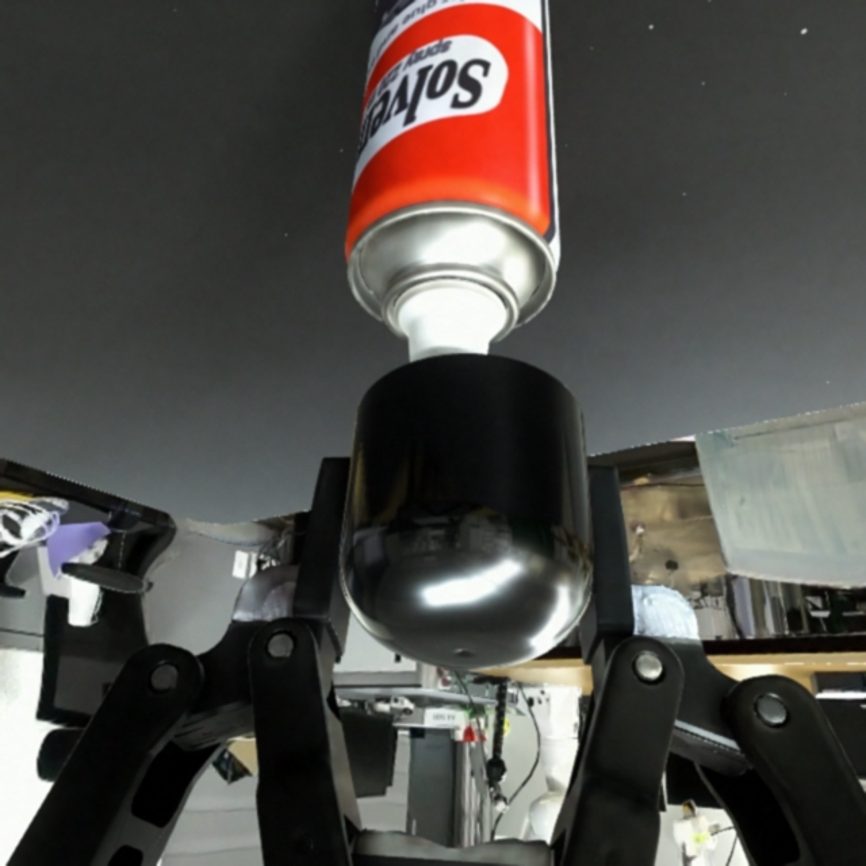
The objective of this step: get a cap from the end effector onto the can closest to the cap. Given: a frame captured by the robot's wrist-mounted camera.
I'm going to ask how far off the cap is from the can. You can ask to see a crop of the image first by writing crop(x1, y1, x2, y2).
crop(260, 190, 730, 660)
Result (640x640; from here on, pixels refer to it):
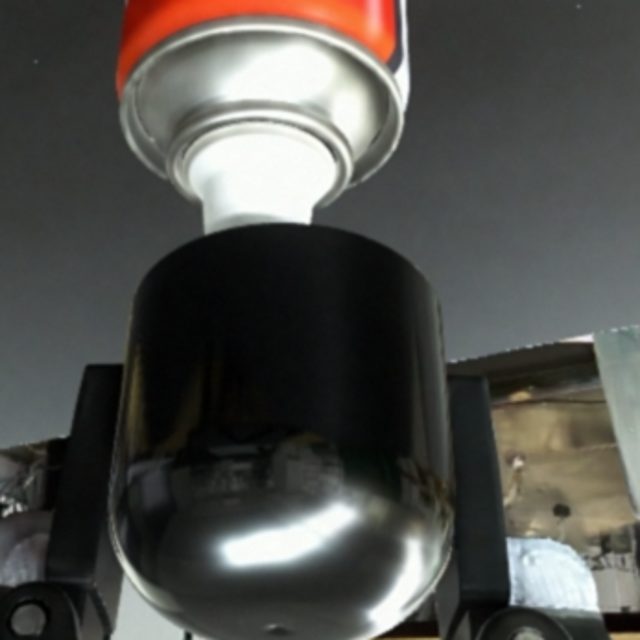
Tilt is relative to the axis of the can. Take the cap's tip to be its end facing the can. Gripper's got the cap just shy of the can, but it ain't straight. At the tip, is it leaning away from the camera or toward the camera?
Away
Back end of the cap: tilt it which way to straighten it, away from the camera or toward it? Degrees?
Away from the camera, 12°
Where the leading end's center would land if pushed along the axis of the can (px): (285,271)
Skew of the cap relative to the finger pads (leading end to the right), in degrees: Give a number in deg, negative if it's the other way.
-1
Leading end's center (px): (284,327)
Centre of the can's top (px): (255,240)
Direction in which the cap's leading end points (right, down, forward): [0.05, -0.80, 0.60]
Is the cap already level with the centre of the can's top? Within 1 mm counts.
No
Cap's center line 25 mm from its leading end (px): (281,455)
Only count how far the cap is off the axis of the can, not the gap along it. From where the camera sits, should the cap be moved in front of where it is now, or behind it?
in front
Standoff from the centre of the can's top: 11.1 mm
